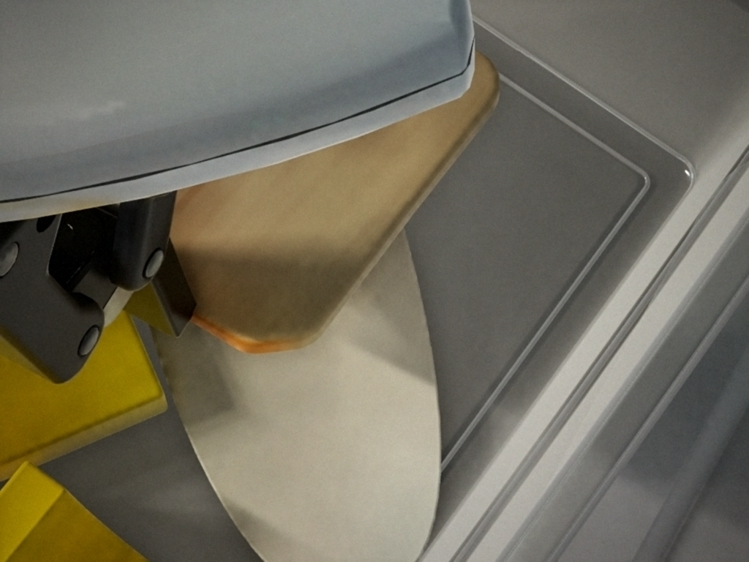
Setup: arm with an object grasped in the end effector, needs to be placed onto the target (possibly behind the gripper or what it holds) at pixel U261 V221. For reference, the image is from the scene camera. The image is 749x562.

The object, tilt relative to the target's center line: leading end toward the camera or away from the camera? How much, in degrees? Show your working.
Leading end at [270, 150]
10 mm back along its center line: [268, 130]
If it were straight, that would be at [268, 132]
The difference has a component of 1.1 px away from the camera
At about 5.12 px/mm, that's 1.1 / 5.12 = 0.2 mm
Its top leans asin(0.2 / 10) = 1° that way, so its leading end points toward the camera
Answer: 1° toward
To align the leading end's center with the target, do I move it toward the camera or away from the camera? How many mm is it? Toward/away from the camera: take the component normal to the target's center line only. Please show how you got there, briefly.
Leading end at [270, 150], target at [261, 221]
Gap along the axis ≈ 30.2 mm
Pushed straight on, it lands at [275, 201]
Its miss has a component of 18.6 px away from the camera
Scale that way ≈ 4.77 px/mm
Offset = 18.6 / 4.77 = 3.9 mm
Answer: 3.9 mm toward
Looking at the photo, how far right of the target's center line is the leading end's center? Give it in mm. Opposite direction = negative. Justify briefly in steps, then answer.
Leading end at [270, 150], target at [261, 221]
Gap along the axis ≈ 30.2 mm
Pushed straight on, it lands at [275, 201]
Its miss has a component of 15.9 px right
Scale that way ≈ 5.02 px/mm
Offset = 15.9 / 5.02 = 3.2 mm
Answer: +3.2
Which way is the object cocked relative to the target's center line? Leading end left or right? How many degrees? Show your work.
Leading end at [270, 150]
10 mm back along its center line: [268, 130]
If it were straight, that would be at [268, 132]
The difference has a component of 0.2 px left
At about 5.45 px/mm, that's 0.2 / 5.45 = 0.0 mm
Its top leans asin(0.0 / 10) = 0° that way
Answer: 0°
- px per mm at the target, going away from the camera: 4.8
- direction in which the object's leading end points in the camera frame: [0.00, 0.31, 0.95]
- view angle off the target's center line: 18°
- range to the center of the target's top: 48.8 cm
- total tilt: 1°
